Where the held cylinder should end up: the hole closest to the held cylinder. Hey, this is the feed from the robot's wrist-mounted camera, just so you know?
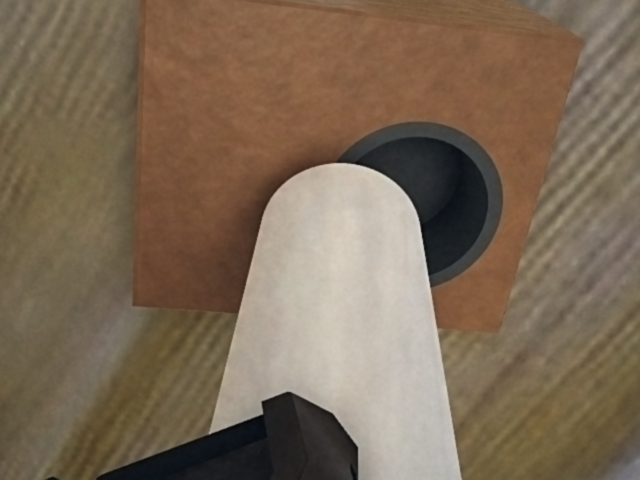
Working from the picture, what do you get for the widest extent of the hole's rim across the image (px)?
158 px
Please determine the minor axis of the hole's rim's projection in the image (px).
139 px
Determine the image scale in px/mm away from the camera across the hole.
4.3
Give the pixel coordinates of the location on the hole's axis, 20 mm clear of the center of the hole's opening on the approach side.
(430, 258)
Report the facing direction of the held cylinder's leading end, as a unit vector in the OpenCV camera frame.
[0.04, -0.47, 0.88]
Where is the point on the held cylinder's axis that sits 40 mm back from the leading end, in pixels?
(334, 373)
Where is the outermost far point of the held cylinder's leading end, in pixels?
(362, 301)
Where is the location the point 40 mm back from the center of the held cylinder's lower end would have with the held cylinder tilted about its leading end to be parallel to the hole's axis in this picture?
(368, 368)
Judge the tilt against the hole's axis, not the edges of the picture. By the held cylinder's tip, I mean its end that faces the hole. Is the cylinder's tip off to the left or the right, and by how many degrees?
The right, 6.6°
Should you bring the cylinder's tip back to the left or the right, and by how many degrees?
The left, 6.6°
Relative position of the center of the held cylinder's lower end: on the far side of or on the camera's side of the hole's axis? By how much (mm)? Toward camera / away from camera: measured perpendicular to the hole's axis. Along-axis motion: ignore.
Camera's side, 6.8 mm
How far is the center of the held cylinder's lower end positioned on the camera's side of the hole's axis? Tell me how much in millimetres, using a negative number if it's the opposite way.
6.8
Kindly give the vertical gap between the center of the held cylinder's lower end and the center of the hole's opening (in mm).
14.3 mm
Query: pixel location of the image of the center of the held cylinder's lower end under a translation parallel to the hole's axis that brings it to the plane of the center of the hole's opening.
(333, 204)
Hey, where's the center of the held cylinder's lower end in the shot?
(340, 236)
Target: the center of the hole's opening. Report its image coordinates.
(410, 211)
